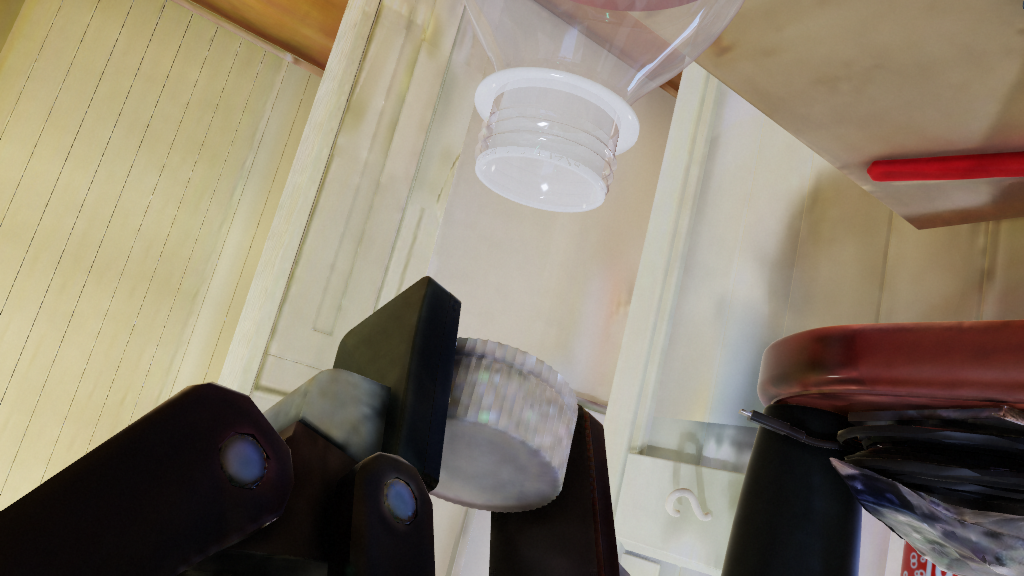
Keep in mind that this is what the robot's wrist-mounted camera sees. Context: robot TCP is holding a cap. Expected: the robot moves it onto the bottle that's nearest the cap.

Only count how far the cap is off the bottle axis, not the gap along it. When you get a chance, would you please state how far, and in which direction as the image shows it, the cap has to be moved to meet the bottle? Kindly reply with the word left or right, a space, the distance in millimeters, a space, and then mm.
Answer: left 0.7 mm
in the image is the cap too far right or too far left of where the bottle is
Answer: too far right
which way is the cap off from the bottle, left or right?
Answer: right
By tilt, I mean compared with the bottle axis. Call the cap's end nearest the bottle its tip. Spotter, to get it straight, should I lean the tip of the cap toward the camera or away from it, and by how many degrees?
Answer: Toward the camera, 26°
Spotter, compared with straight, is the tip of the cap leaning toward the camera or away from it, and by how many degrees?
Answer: Away from the camera, 26°
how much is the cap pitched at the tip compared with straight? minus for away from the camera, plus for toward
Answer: -26°
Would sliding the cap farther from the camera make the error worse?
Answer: No
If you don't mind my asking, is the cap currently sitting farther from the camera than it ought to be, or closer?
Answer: closer
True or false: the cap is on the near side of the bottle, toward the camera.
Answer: True
